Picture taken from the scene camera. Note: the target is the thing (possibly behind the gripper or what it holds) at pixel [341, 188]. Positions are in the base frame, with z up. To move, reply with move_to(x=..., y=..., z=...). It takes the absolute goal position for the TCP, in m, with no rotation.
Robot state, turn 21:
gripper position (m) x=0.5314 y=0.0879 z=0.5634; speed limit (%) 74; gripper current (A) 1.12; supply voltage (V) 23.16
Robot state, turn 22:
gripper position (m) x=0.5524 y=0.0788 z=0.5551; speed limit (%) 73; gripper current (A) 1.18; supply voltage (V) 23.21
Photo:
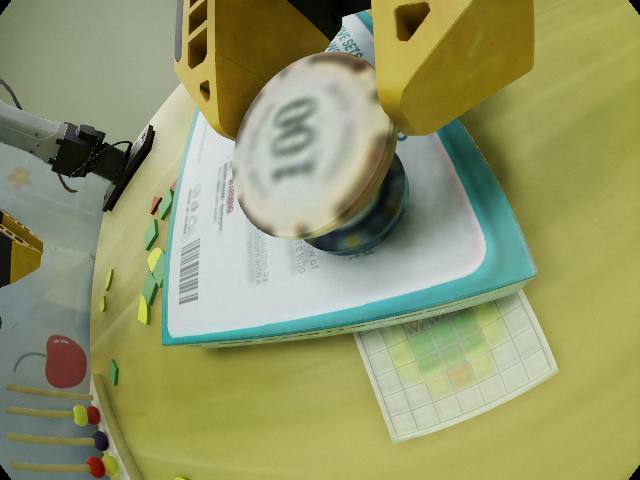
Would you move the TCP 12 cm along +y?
move_to(x=0.5524, y=0.1988, z=0.5551)

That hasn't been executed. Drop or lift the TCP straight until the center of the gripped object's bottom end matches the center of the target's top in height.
move_to(x=0.5524, y=0.0788, z=0.5245)

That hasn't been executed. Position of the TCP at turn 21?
x=0.5314 y=0.0879 z=0.5634
